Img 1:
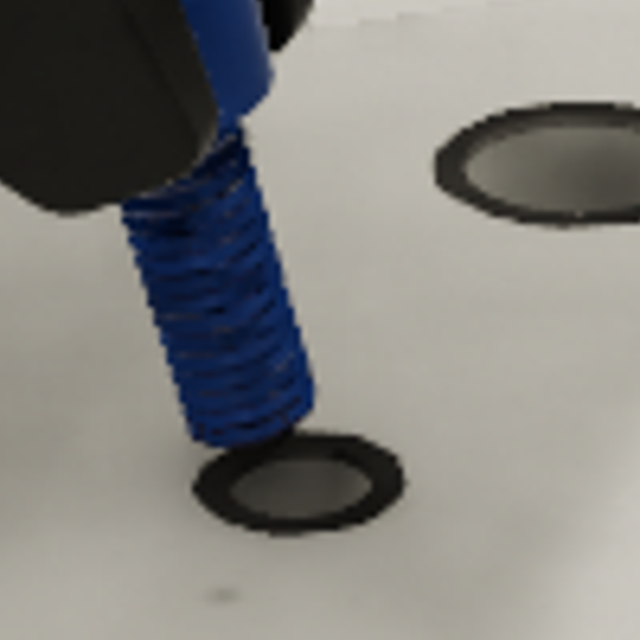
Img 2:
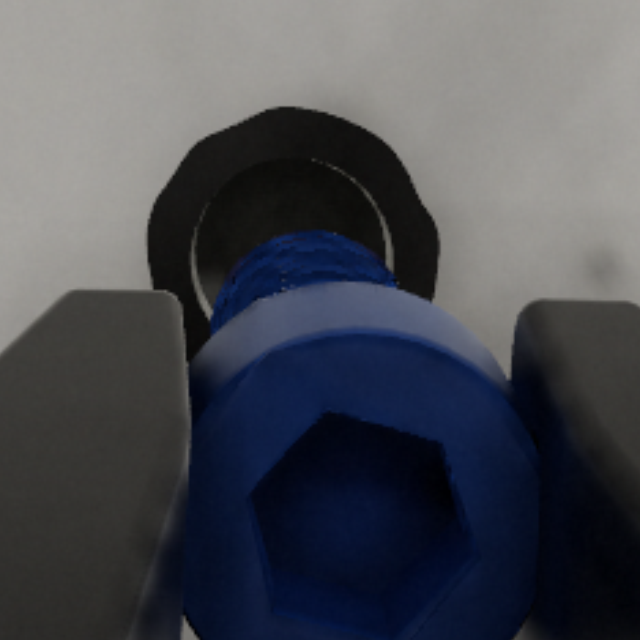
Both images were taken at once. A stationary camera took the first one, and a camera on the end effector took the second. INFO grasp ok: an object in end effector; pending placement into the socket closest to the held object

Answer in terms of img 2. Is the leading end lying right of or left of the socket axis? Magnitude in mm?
Right, 1 mm

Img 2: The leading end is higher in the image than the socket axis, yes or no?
No

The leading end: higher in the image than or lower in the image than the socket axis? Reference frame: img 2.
Lower
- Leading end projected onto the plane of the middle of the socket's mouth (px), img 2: x=307, y=319
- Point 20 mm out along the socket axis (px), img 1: x=284, y=180
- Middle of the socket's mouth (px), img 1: x=300, y=481

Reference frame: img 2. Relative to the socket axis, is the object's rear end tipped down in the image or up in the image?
Down
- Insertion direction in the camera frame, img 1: [0.05, 0.82, 0.57]
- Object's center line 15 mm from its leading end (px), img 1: x=192, y=194
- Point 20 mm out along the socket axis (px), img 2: x=294, y=274
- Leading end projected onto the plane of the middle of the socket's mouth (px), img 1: x=258, y=481
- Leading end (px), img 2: x=308, y=324
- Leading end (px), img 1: x=254, y=416
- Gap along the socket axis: 5 mm
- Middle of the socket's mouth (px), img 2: x=291, y=259
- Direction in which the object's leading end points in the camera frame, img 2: [-0.06, -0.03, 1.00]

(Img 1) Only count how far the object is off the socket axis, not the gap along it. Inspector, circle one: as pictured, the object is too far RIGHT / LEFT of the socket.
Left

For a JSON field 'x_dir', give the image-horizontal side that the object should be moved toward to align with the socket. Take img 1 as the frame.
right
